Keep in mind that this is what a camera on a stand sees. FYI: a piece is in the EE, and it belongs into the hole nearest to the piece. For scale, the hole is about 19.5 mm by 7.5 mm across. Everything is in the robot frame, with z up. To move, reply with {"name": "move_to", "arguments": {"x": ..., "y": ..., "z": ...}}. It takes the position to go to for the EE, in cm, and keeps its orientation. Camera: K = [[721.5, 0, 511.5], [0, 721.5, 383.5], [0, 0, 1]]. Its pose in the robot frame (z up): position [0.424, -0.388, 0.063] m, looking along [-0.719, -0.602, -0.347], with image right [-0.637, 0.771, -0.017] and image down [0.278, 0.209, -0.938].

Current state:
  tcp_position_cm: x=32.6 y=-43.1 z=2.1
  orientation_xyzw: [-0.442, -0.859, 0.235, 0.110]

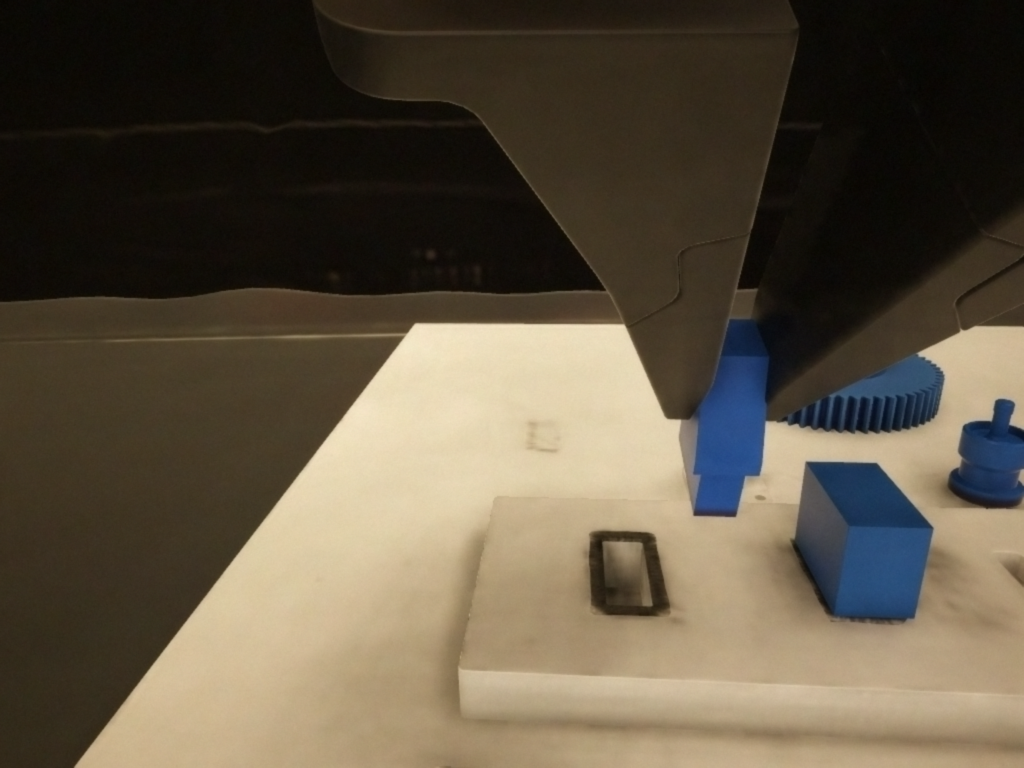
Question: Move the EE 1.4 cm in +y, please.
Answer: {"name": "move_to", "arguments": {"x": 32.6, "y": -41.7, "z": 2.1}}
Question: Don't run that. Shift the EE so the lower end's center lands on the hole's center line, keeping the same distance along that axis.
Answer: {"name": "move_to", "arguments": {"x": 33.5, "y": -44.0, "z": 2.1}}
